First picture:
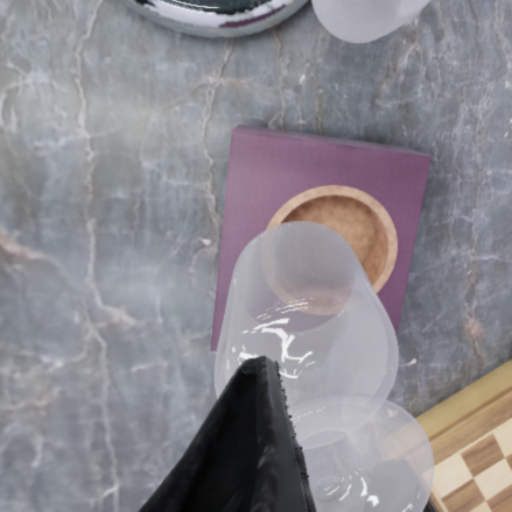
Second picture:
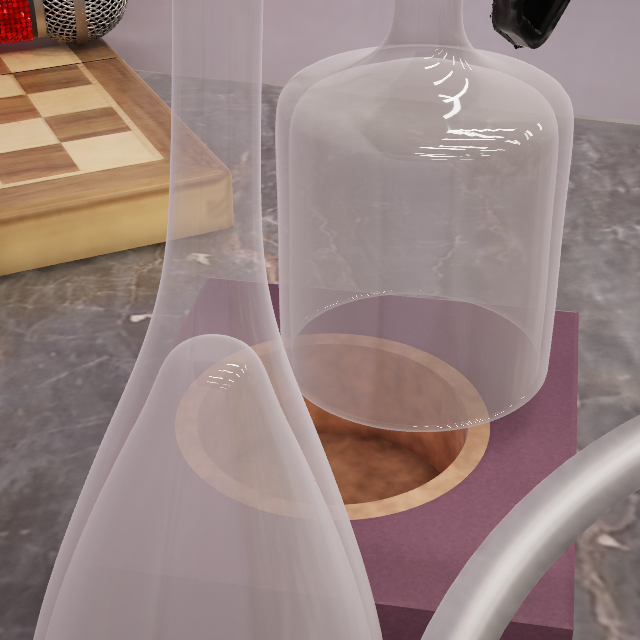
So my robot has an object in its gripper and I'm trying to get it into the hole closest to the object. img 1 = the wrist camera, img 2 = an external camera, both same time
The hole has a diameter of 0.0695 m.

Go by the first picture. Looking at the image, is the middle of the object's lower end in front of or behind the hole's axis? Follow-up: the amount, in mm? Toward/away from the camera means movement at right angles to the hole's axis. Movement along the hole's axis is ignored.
Behind, 3.8 mm
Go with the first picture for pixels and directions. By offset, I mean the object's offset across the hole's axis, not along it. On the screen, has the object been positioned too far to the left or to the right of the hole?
It has been positioned too far to the left.
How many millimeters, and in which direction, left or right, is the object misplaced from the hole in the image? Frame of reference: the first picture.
21.9 mm, left
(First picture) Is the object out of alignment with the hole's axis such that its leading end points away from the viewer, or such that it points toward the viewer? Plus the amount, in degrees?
Toward, 1 degree
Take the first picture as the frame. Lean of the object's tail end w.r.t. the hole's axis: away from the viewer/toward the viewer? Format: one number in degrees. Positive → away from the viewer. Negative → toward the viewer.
1
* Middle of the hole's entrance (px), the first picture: (331, 252)
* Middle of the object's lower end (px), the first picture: (297, 280)
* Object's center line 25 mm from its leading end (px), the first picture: (301, 305)
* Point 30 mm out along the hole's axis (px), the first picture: (340, 276)
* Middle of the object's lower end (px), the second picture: (413, 356)
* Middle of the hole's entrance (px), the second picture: (332, 416)
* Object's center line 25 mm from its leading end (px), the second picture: (417, 270)
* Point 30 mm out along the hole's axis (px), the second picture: (333, 317)
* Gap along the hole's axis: 13.6 mm
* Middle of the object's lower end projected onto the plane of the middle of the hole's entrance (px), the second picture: (411, 399)
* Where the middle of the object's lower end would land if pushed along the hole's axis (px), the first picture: (296, 268)
